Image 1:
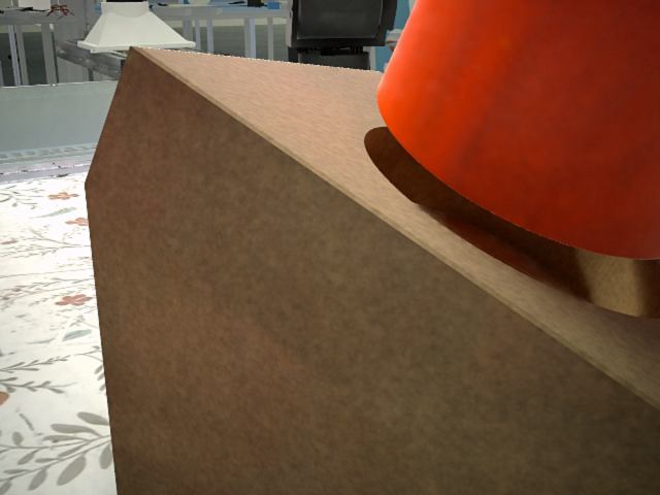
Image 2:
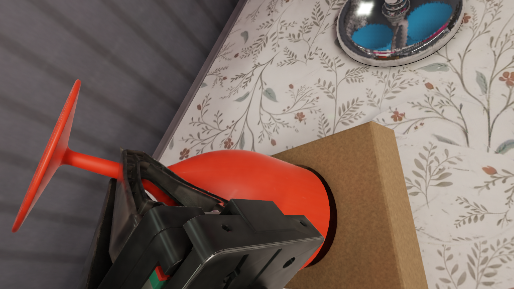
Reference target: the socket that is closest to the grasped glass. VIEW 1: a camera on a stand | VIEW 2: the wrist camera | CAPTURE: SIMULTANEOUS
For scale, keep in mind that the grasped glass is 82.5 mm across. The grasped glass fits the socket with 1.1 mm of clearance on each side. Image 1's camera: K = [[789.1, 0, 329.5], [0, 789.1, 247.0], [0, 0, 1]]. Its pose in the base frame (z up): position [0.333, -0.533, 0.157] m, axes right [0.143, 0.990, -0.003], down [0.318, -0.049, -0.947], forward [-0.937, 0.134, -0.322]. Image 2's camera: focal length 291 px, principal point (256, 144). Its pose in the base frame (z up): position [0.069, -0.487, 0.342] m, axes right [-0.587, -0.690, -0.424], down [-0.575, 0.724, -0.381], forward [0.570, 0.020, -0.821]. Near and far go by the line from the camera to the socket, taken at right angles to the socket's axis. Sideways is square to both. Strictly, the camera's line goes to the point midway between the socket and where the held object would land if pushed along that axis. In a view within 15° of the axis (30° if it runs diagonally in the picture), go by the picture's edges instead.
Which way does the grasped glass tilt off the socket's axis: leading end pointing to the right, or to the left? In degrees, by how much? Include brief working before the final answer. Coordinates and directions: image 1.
Leading end at (535, 151)
30 mm back along its center line: (597, 37)
If it were straight, that would be at (602, 36)
The difference has a component of 3.3 px to the left
At about 4.52 px/mm, that's 3.3 / 4.52 = 0.7 mm
Its back end leans asin(0.7 / 30) = 1° that way, so its leading end points to the right
So: 1° right
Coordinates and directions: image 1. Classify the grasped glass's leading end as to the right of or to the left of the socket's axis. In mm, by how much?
4.4 mm left
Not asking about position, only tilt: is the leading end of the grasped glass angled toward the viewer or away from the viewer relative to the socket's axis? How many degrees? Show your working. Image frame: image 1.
If it were straight, the grasped glass would be seen about 80° from end-on
It's seen about 69° from end-on
Its back end leans 80 - 69 = 11° toward the viewer, so its leading end points away from the viewer
So: 11° away
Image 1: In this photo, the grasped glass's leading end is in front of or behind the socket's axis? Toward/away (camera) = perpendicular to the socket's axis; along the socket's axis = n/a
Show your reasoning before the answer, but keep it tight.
Image 1: leading end at (535, 151), socket at (522, 211)
Image 2: leading end at (287, 217), socket at (293, 214)
Let g be the gap along the axis, d the offset away from image 1's camera, and s the offset to the right in image 1
s ≈ -4.4 mm
In image 1 it looks 14.0 mm out along the axis: 0.97 g + 0.25 d = 14.0
In image 2 it looks 2.4 mm across the axis (down is positive): 0.95 d + 0.33 s = 2.4
Solving: g = 13.4 mm, d = 4.1 mm
So: Behind
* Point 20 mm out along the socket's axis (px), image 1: (564, 138)
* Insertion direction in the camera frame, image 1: [-0.41, 0.83, 0.39]
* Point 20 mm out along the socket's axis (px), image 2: (277, 214)
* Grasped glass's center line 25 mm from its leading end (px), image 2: (264, 211)
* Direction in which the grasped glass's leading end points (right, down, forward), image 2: [0.76, 0.33, 0.56]
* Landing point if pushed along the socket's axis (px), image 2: (298, 217)
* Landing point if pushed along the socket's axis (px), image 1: (508, 199)
